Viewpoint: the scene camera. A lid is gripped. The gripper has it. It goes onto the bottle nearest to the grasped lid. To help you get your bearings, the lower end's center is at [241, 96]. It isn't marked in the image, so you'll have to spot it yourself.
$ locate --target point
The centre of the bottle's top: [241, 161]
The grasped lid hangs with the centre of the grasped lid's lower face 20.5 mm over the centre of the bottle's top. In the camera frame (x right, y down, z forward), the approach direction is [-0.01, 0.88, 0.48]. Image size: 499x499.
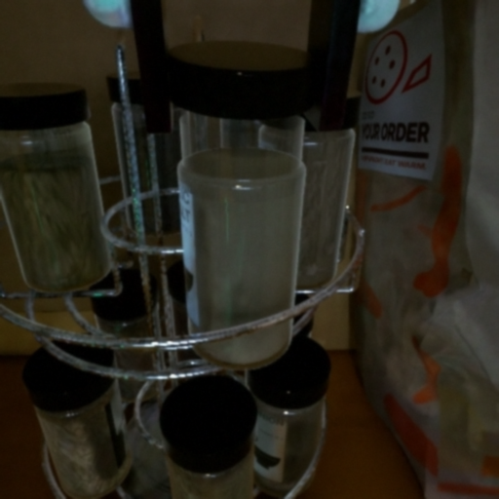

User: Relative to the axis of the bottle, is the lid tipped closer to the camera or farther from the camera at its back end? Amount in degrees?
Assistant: 7 degrees closer
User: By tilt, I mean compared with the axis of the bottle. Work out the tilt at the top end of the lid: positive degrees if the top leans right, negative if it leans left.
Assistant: +2°
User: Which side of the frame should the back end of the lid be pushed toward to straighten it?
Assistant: Left
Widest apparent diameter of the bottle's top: 126 px
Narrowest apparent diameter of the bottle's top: 37 px
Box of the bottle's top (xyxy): [178, 145, 303, 182]
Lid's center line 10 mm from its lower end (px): [242, 62]
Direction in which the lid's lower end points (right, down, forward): [-0.05, 0.81, 0.58]
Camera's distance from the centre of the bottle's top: 14.0 cm
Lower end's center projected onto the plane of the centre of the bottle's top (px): [241, 161]
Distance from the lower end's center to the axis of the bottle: 0.2 mm
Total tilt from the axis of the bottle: 7 degrees
